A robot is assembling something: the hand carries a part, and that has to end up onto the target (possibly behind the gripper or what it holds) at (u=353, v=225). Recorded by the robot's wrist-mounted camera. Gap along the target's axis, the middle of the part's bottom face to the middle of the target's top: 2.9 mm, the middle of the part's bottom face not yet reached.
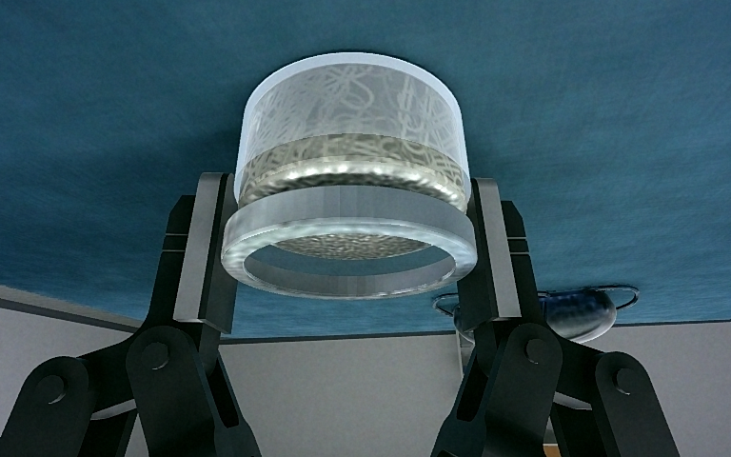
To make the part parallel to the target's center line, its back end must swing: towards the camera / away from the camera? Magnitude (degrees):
0 deg
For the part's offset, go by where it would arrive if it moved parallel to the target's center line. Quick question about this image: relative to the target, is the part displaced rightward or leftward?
It's displaced leftward.
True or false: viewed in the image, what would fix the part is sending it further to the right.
True
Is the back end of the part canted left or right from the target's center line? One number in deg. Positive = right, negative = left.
0
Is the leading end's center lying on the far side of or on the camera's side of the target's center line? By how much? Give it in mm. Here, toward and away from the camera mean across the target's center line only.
Far side, 5.1 mm
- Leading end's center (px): (350, 243)
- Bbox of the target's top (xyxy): [238, 165, 468, 261]
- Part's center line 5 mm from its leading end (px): (350, 261)
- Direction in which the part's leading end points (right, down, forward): [-0.02, -0.92, 0.39]
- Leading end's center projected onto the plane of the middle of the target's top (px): (350, 233)
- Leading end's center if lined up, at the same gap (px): (353, 236)
